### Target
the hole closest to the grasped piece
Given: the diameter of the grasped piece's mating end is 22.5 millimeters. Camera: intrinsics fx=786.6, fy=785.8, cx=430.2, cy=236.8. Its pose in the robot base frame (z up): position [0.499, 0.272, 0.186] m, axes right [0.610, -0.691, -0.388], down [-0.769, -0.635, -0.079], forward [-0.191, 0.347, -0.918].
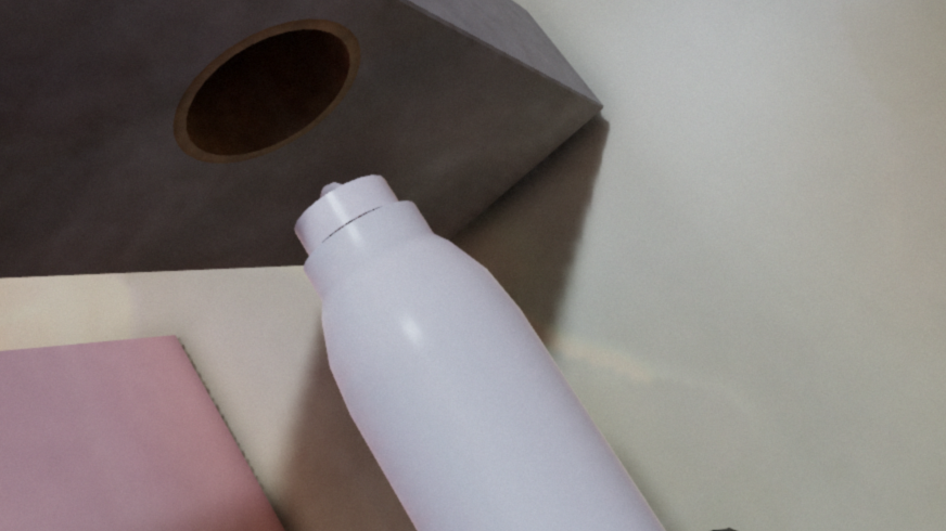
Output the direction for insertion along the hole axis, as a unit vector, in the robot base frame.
[0.23, 0.97, 0.00]
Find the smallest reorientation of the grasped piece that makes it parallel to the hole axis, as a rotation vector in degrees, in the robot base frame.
[-3, 1, 2]
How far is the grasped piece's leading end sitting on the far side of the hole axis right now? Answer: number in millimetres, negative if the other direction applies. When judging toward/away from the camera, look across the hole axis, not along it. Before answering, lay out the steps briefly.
Leading end at (327, 185), hole at (271, 96)
Gap along the axis ≈ 14.8 mm
Pushed straight in, it lands at (270, 96)
Its miss has a component of 0.7 px toward the camera
Scale that way ≈ 4.21 px/mm
Offset = 0.7 / 4.21 = 0.2 mm
Answer: -0.2
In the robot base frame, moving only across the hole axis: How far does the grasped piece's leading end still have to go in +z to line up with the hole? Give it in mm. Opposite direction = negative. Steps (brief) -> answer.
Move right ≈ 0.1 mm, along [0.91, -0.21, -0.35]
Move away from the camera ≈ 0.2 mm, along [-0.34, 0.08, -0.94]
z: 0.1 × -0.35 + 0.2 × -0.94 = -0.2 mm
Answer: -0.2
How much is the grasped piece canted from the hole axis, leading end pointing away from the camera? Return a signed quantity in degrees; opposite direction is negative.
-4
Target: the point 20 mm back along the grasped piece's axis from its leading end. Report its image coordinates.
(411, 322)
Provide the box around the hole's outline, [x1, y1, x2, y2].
[186, 29, 349, 155]
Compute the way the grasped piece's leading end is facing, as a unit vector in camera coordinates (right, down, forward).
[-0.53, -0.82, 0.23]
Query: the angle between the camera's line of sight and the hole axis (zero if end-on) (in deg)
58
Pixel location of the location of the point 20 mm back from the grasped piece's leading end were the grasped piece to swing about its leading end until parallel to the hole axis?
(412, 318)
